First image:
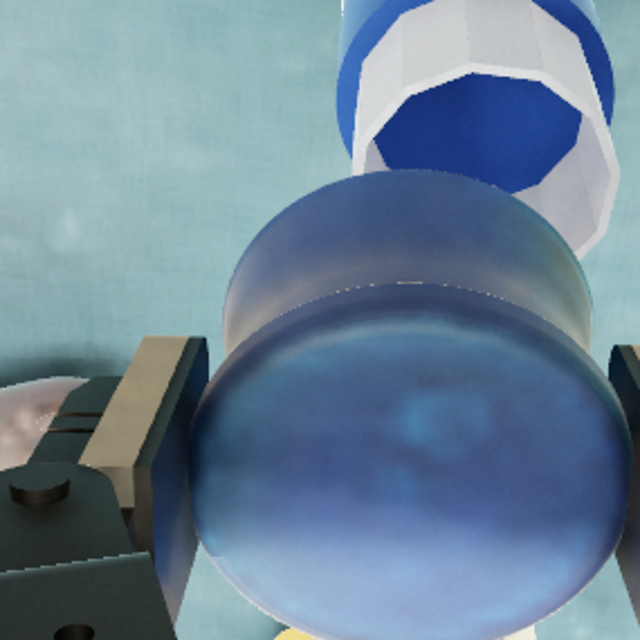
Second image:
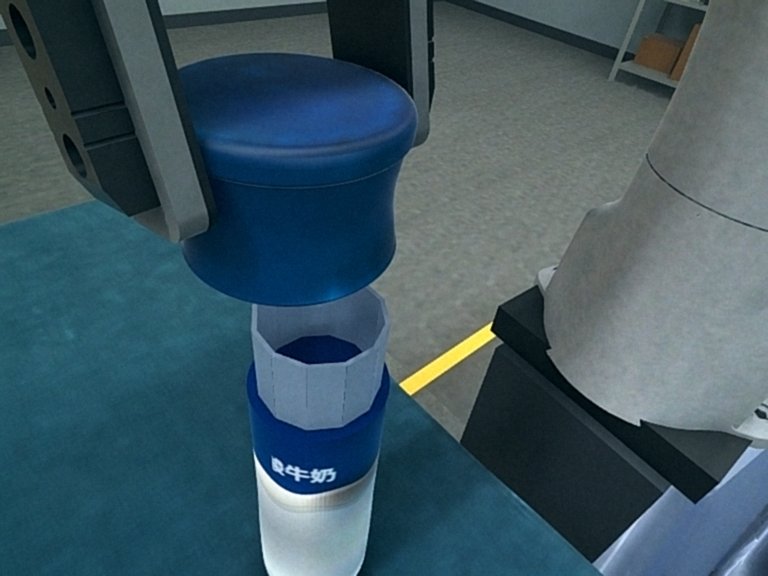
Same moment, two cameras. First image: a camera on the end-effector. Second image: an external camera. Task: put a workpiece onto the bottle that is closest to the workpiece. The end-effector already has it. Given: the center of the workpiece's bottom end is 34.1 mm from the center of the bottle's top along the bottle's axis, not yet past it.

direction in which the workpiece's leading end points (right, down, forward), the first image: [0.02, -0.53, 0.85]
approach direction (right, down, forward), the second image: [-0.10, 0.74, 0.66]
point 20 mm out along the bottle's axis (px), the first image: (491, 260)
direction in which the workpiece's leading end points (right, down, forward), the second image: [-0.10, 0.75, 0.66]
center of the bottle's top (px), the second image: (321, 314)
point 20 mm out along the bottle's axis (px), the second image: (322, 260)
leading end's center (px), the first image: (407, 332)
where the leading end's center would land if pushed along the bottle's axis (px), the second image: (295, 338)
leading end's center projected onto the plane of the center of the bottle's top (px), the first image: (406, 200)
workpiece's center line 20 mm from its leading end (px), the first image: (408, 431)
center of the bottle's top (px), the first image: (483, 188)
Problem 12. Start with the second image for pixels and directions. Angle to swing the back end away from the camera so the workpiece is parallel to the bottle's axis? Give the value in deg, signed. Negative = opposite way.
0
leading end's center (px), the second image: (292, 236)
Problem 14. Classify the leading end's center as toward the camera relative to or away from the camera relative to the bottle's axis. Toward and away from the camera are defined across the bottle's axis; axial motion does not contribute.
toward
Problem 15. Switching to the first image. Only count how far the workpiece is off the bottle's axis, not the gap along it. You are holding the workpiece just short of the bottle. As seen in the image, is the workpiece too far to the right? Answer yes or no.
No
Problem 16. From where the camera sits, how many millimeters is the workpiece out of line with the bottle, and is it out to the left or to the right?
11.4 mm, to the left
